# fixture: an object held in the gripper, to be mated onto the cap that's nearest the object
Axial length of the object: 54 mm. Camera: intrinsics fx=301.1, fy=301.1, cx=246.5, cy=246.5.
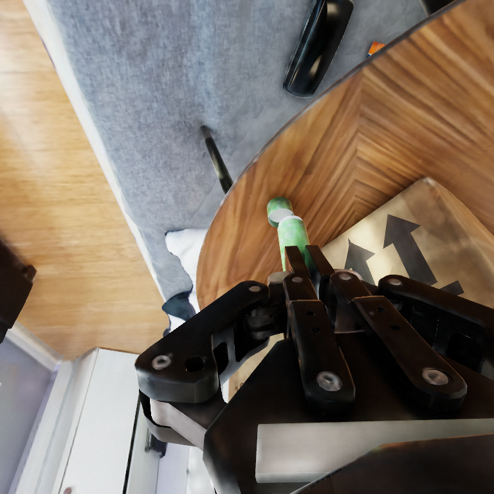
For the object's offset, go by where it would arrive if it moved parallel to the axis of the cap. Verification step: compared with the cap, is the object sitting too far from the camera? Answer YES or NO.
NO
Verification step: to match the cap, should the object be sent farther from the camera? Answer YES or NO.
YES
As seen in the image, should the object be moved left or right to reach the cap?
Left
